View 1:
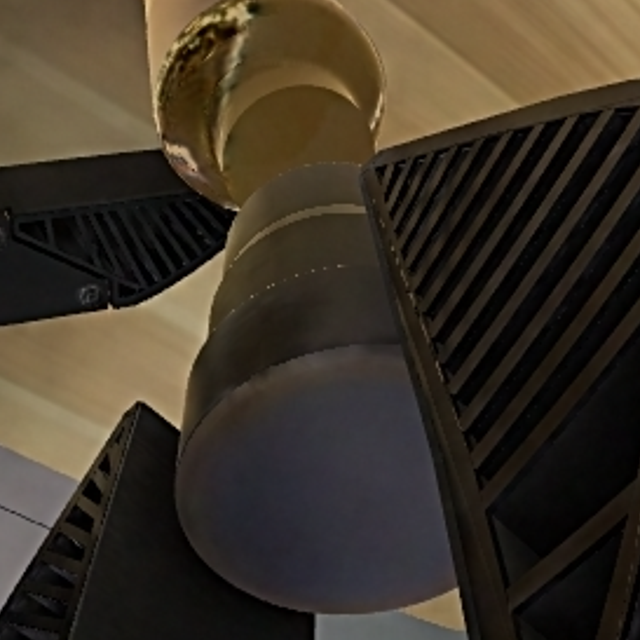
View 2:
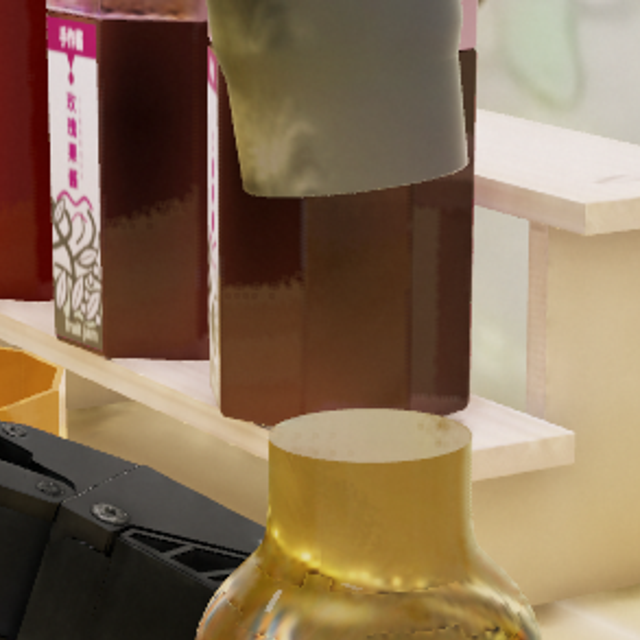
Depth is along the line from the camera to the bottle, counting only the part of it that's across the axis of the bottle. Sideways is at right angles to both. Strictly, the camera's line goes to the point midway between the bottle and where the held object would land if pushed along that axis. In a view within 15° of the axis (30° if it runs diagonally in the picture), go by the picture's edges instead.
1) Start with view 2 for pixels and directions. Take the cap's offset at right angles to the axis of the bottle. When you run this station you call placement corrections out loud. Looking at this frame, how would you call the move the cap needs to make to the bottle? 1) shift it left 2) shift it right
2
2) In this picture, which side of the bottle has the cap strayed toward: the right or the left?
It has strayed toward the left.
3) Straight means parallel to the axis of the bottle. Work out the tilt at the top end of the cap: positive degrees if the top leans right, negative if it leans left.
-7°
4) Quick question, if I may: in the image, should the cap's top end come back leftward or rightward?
It should come back 7° rightward.
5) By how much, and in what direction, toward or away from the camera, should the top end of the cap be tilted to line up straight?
2° toward the camera
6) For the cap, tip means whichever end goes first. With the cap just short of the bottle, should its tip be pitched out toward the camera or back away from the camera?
Back away from the camera
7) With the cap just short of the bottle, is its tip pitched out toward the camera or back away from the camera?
Out toward the camera
